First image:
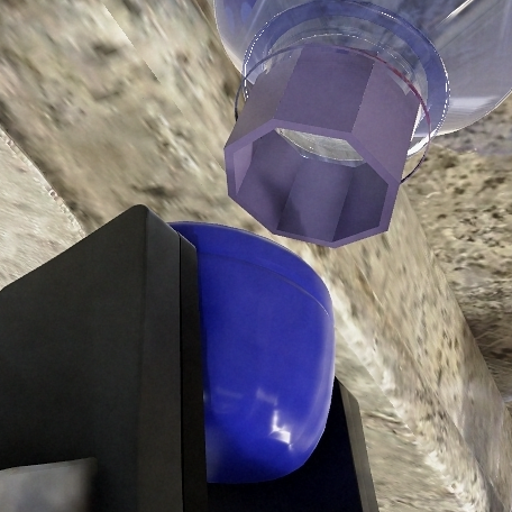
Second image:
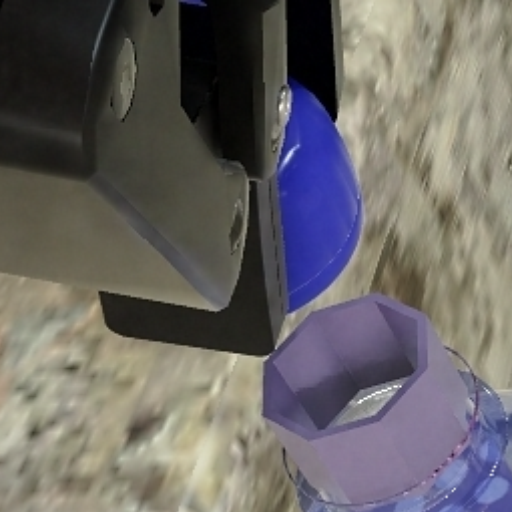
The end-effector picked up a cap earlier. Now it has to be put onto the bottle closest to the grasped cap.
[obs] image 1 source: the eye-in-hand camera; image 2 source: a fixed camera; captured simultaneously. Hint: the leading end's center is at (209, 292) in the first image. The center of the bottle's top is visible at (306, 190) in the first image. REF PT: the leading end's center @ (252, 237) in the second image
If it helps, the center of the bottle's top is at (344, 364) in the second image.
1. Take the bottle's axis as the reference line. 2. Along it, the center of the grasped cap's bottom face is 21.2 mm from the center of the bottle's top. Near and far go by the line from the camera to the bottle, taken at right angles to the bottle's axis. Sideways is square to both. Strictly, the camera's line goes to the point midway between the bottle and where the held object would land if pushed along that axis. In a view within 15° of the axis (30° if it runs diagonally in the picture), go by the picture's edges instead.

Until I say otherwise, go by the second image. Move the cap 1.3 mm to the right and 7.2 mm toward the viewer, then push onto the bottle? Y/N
No. Tilt the cap's tail end 4° to the left and 11° away from the viewer, pivoting on its leading end. Then make that move, and guide it straight on.
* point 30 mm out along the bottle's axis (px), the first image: (241, 374)
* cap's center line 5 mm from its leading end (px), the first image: (203, 327)
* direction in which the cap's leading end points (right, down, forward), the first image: [0.14, -0.83, 0.54]
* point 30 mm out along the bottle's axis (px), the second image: (250, 214)
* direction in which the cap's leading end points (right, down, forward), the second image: [0.18, 0.50, 0.84]
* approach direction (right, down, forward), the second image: [0.33, 0.59, 0.74]
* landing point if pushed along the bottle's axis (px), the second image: (317, 340)
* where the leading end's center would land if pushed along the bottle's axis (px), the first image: (258, 173)
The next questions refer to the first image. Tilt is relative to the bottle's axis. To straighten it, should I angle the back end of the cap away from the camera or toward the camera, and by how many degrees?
Away from the camera, 3 degrees
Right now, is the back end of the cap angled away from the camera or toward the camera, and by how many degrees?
Toward the camera, 3 degrees
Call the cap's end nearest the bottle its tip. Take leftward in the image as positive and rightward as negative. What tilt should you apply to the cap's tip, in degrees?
-11°
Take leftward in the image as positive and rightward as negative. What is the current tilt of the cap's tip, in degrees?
11°
